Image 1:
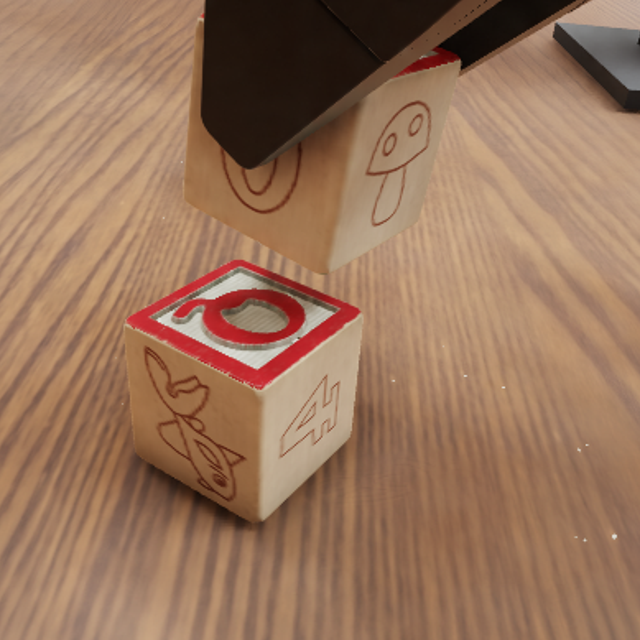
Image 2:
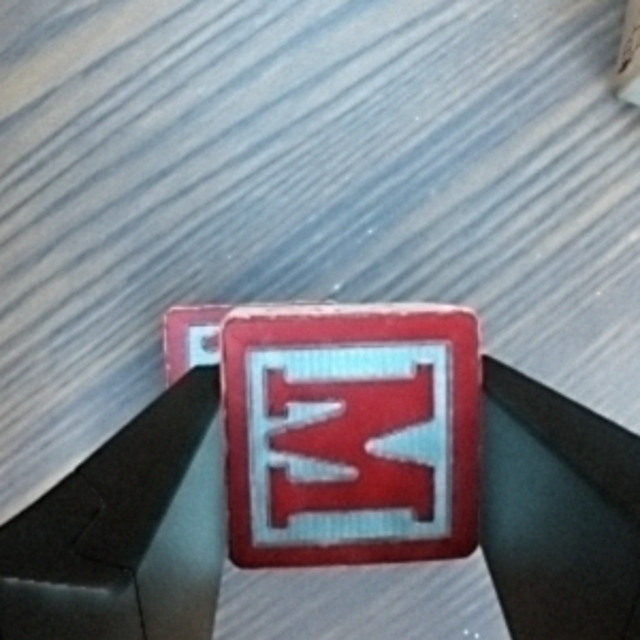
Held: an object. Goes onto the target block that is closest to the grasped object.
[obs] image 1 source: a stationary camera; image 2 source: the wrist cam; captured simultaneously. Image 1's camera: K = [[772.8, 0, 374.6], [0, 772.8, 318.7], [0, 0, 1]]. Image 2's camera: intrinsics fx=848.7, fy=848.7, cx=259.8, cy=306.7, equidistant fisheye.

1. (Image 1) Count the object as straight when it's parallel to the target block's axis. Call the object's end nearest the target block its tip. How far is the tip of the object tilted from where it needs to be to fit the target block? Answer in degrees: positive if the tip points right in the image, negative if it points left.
-6°
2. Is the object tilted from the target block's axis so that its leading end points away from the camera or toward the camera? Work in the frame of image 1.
Away
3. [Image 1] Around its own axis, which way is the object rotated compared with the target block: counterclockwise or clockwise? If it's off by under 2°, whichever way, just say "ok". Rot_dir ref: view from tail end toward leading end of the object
ok
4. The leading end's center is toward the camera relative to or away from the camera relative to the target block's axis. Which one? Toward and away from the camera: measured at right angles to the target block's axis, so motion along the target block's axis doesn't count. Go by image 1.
Away
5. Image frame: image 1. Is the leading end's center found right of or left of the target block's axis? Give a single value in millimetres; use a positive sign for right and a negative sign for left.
9.2
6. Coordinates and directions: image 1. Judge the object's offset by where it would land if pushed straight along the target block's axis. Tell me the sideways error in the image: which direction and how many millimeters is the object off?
Right, 9.2 mm
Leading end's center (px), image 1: (305, 212)
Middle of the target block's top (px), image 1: (247, 314)
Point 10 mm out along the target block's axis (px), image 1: (248, 263)
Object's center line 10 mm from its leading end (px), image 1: (314, 158)
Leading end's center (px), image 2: (333, 405)
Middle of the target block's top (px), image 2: (254, 392)
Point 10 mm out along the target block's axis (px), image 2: (251, 393)
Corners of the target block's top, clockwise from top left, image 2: (162, 307), (340, 298), (348, 478), (169, 484)
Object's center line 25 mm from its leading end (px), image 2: (350, 435)
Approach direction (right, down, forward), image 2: [0.04, 0.08, 1.00]
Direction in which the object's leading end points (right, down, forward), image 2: [0.00, -0.03, 1.00]
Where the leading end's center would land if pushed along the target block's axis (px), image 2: (328, 402)
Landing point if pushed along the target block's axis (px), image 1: (300, 291)
